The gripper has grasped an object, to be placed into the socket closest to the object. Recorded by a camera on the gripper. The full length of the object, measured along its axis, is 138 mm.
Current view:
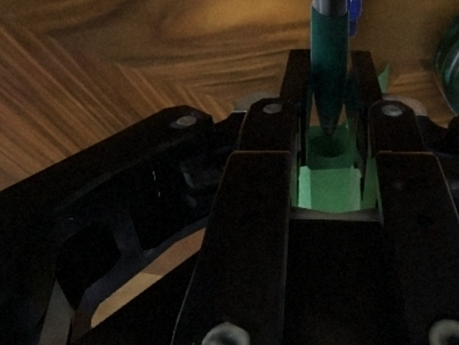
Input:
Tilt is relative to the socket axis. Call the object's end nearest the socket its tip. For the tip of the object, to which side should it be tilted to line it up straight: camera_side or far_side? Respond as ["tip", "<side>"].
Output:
["tip", "camera_side"]
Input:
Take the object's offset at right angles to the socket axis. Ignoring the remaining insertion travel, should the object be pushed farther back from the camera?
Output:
No.
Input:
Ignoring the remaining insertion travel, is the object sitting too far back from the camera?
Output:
Yes.
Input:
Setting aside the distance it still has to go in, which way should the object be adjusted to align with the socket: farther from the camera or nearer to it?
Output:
Nearer
